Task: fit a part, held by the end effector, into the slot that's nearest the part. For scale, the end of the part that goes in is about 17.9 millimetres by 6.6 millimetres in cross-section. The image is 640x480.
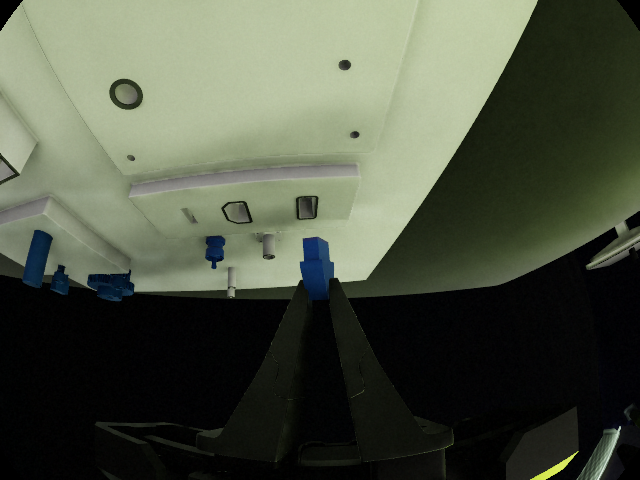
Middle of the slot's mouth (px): [307, 208]
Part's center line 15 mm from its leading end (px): [318, 274]
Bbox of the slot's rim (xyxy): [299, 197, 314, 218]
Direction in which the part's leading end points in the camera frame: [-0.08, -0.98, 0.16]
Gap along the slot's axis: 24.2 mm
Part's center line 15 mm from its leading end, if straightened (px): [319, 272]
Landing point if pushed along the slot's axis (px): [311, 195]
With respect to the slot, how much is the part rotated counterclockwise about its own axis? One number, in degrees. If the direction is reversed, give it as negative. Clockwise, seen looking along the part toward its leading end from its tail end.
21
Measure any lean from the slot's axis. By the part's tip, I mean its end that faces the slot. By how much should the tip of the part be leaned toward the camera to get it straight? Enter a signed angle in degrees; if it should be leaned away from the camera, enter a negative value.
-15°
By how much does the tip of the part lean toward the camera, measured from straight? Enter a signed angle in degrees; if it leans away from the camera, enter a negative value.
15°
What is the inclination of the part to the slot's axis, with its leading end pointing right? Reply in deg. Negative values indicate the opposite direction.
1
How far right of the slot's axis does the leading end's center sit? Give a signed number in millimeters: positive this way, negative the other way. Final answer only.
2.9
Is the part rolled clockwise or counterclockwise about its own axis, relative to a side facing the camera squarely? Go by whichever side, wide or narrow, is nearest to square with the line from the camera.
Counterclockwise
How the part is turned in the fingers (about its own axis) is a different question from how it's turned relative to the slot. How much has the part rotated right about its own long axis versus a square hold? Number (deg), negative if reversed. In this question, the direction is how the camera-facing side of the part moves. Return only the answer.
-12
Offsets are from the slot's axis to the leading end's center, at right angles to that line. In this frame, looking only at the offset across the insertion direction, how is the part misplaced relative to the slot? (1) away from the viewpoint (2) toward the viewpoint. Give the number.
2
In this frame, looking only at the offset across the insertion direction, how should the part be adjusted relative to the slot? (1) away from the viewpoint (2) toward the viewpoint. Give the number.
1
